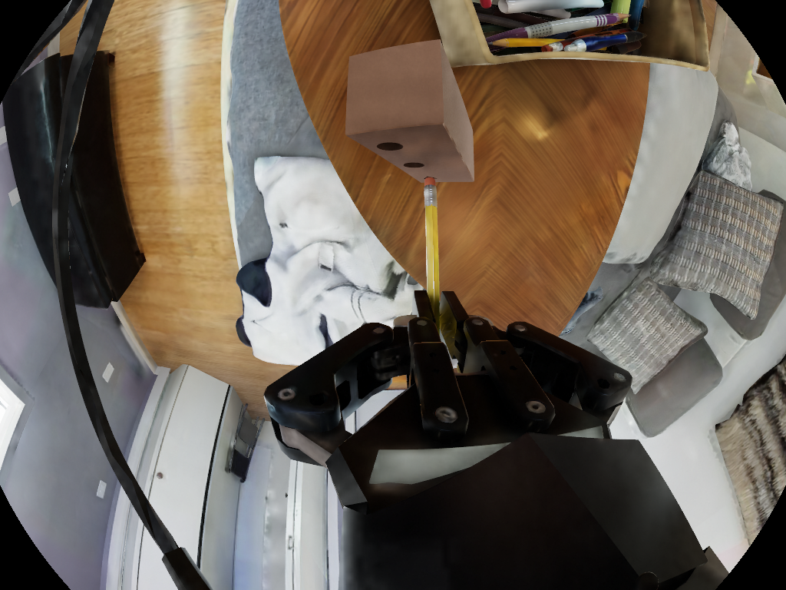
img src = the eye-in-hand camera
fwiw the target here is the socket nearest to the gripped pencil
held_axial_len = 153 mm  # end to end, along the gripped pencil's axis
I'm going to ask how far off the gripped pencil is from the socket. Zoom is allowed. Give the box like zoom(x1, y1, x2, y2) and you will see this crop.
zoom(390, 150, 490, 250)
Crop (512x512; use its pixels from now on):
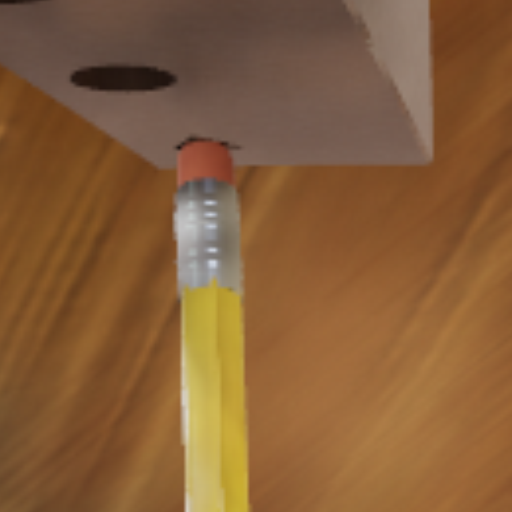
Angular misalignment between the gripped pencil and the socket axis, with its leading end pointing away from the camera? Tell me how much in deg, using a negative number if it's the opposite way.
+16
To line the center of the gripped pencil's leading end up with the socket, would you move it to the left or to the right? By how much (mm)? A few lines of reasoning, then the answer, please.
Leading end at [204, 151], socket at [123, 79]
Gap along the axis ≈ 8.9 mm
Pushed straight in, it lands at [204, 78]
Its miss has a component of 81.4 px to the right
Scale that way ≈ 8.54 px/mm
Offset = 81.4 / 8.54 = 9.5 mm
Answer: left, 9.5 mm
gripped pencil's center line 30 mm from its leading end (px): [213, 390]
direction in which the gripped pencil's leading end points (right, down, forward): [0.01, -1.00, 0.09]
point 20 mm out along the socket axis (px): [122, 243]
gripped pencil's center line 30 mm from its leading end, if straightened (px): [203, 403]
